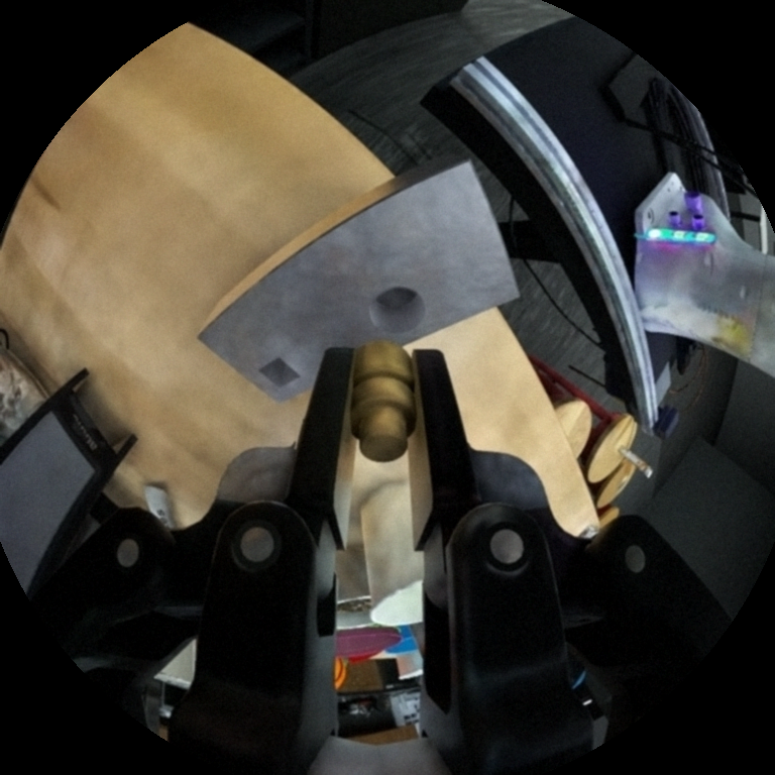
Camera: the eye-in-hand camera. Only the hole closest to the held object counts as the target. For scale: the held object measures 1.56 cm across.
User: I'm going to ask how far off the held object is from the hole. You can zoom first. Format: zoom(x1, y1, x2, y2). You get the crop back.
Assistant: zoom(260, 260, 540, 540)
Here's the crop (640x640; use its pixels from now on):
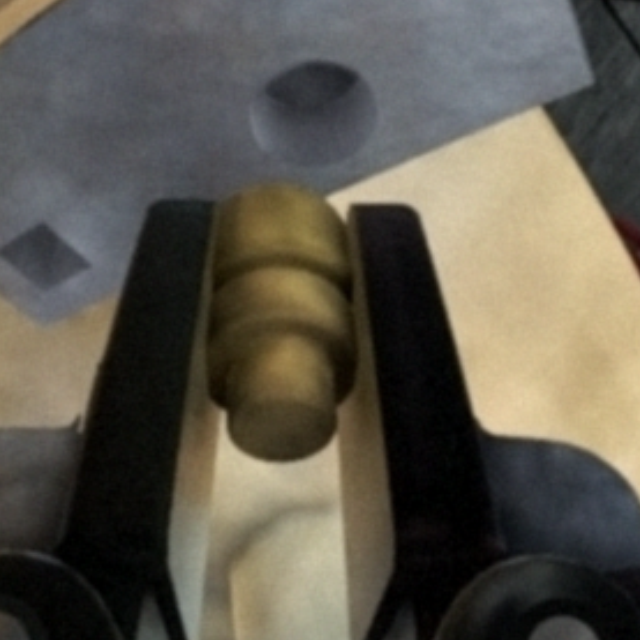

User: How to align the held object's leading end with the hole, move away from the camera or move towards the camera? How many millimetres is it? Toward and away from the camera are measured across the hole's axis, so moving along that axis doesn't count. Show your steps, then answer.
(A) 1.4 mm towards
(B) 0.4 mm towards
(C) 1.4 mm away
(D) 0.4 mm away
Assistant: Leading end at (274, 247), hole at (314, 117)
Gap along the axis ≈ 20.9 mm
Pushed straight in, it lands at (270, 129)
Its miss has a component of 9.2 px away from the camera
Scale that way ≈ 6.51 px/mm
Offset = 9.2 / 6.51 = 1.4 mm
Answer: A

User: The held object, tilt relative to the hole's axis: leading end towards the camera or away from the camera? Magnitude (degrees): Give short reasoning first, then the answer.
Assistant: If it were straight, the held object would be seen about 45° from end-on
It's seen about 35° from end-on
Its tail end leans 45 - 35 = 10° towards the camera, so its leading end points away from the camera
Answer: away, 10 degrees
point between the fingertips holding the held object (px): (281, 275)
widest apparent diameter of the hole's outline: 128 px
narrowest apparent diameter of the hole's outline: 106 px
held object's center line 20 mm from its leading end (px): (279, 391)
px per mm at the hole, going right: 8.0
